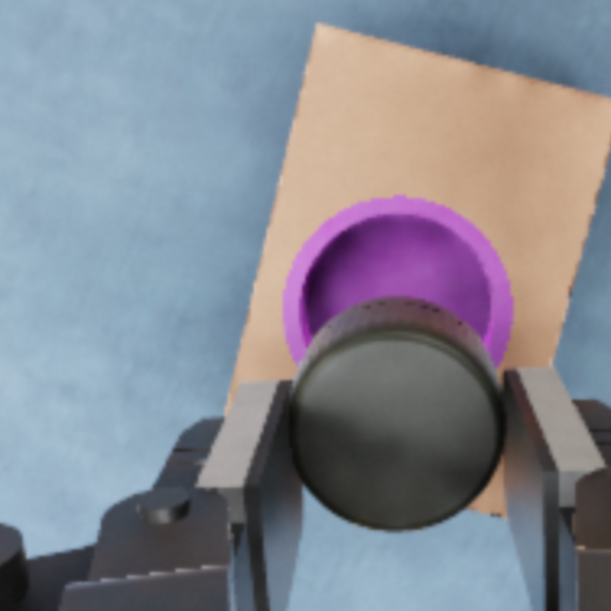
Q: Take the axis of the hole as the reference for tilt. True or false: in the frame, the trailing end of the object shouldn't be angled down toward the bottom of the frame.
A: True
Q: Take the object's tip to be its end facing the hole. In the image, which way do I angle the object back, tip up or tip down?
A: Tip down
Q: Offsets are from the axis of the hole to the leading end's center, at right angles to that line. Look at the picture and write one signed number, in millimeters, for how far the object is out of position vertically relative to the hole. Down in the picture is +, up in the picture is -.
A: +10.1 mm
